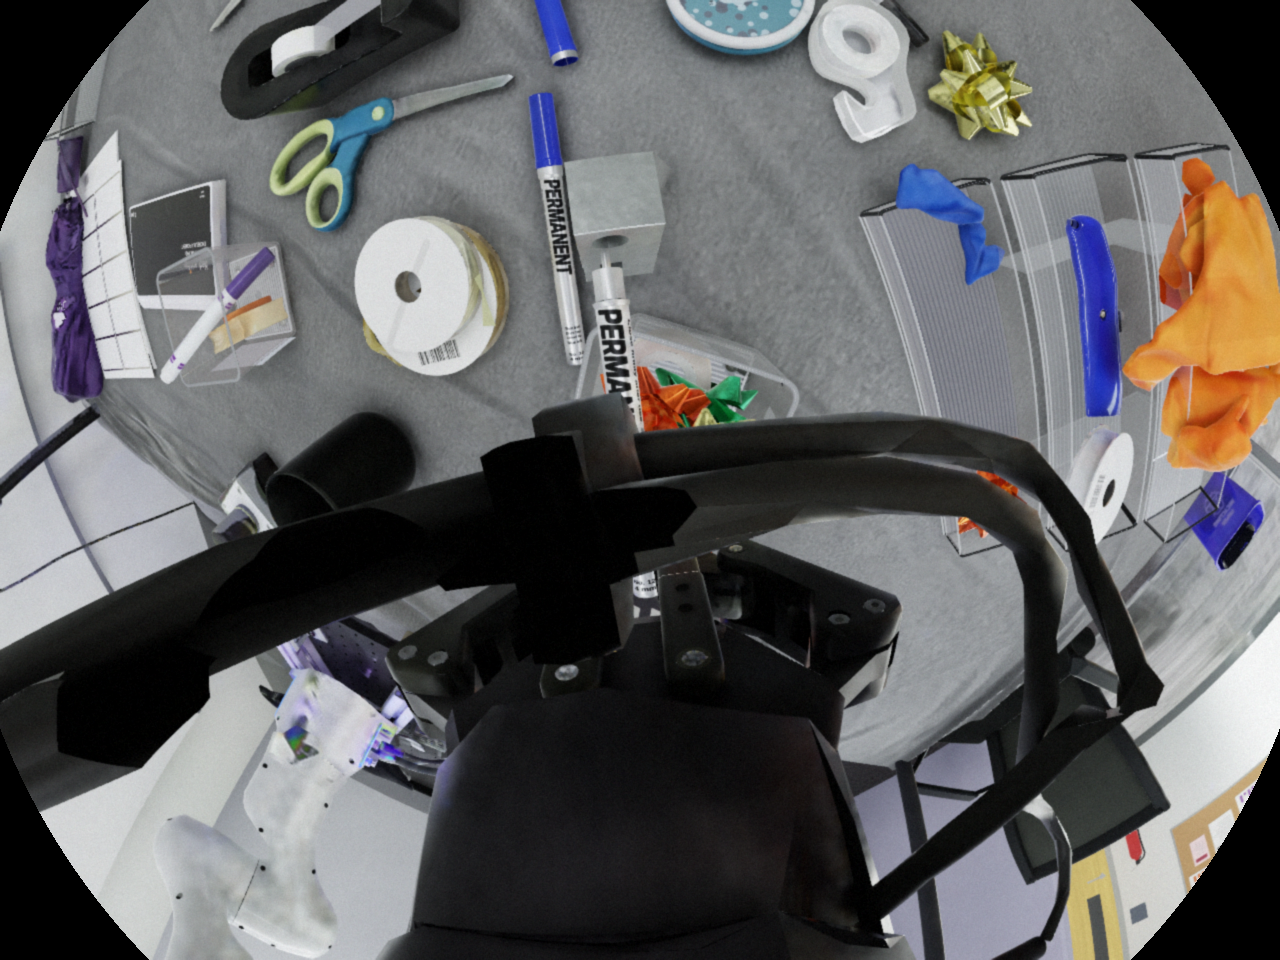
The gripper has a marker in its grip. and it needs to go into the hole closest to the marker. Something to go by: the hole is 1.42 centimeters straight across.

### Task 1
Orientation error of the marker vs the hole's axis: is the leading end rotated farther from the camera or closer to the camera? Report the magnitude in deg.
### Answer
Closer, 4 deg

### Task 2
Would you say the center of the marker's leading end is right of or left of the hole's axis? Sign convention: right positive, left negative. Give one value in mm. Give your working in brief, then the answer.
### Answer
Leading end at x=604, y=249, hole at x=610, y=242
Gap along the axis ≈ 2.9 mm
Pushed straight in, it lands at x=603, y=242
Its miss has a component of 6.9 px left
Scale that way ≈ 2.66 px/mm
Offset = 6.9 / 2.66 = 2.6 mm
Final answer: -2.6

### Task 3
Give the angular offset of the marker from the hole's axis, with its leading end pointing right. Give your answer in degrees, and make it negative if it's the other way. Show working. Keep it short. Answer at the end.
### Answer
Leading end at x=604, y=249
50 mm back along its center line: x=620, y=378
If it were straight, that would be at x=623, y=378
The difference has a component of 2.7 px left
At about 2.7 px/mm, that's 2.7 / 2.7 = 1.0 mm
Its back end leans asin(1.0 / 50) = 1° that way, so its leading end points right
Final answer: 1
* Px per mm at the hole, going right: 2.7
